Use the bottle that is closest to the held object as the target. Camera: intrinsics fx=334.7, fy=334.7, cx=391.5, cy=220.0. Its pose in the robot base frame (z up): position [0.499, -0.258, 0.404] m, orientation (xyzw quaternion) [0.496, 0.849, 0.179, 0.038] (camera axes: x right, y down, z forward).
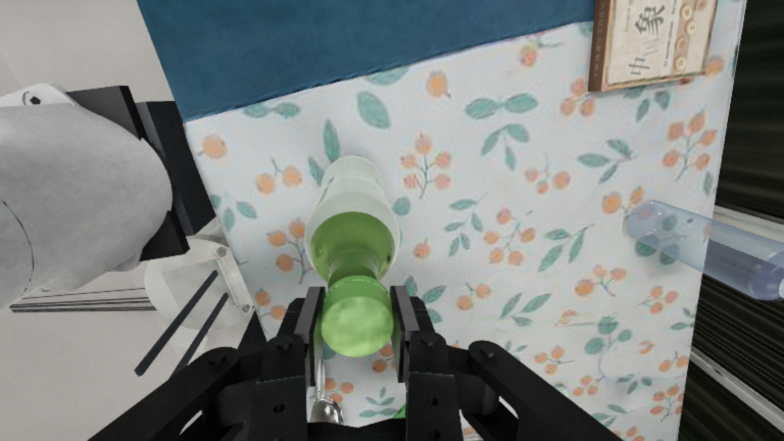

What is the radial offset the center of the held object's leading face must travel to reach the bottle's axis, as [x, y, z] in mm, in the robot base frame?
[2.7, -0.6, 0.0]

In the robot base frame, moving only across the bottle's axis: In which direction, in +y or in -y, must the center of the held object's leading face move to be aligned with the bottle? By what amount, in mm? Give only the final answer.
0.6 mm -y

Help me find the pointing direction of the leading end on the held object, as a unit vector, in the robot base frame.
[-0.01, 0.01, -1.00]

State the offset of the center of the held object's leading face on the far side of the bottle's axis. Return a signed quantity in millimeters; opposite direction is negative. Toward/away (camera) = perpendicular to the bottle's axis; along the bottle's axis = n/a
-2.1

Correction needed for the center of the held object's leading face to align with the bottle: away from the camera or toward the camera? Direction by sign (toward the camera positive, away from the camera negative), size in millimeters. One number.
-2.1

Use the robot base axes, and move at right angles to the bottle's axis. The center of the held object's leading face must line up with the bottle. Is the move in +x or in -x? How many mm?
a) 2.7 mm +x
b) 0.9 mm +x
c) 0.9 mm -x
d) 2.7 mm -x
a

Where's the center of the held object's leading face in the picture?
(357, 304)

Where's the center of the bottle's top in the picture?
(353, 286)

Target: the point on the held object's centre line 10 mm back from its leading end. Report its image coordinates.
(357, 318)

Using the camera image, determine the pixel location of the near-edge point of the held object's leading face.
(357, 274)

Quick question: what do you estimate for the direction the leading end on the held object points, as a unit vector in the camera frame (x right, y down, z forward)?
[-0.10, -0.34, 0.93]

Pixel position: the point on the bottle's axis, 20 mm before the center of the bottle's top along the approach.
(353, 309)

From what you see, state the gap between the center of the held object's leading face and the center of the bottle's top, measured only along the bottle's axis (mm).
19.4

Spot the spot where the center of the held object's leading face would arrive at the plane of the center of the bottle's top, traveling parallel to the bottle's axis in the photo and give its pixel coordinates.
(356, 282)
